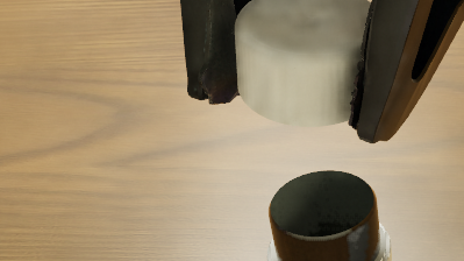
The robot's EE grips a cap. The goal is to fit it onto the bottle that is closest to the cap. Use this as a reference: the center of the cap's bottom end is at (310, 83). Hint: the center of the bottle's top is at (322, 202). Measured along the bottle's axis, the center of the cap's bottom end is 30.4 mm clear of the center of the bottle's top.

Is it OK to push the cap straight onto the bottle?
Not yet. Swing the cap's back end 6° left and 4° to the far side, pivoting on its lower end. Move the cap 1.3 mm left and 1.8 mm to the near side. Then slide it straight on.

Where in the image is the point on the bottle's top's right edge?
(376, 194)

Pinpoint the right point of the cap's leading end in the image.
(382, 79)

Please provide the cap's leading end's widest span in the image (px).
145 px

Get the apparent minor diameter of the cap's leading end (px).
83 px

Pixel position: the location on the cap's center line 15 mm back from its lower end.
(310, 20)

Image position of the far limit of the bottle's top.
(317, 169)

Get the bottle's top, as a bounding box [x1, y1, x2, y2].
[267, 168, 377, 238]

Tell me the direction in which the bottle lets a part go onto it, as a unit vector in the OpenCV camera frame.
[0.08, 0.80, 0.59]

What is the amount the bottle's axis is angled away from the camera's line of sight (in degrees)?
51°

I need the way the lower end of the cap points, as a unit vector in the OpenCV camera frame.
[-0.03, 0.77, 0.64]

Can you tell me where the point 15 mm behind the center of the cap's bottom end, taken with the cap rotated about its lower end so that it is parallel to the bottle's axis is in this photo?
(301, 18)

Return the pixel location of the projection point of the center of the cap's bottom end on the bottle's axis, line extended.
(305, 88)
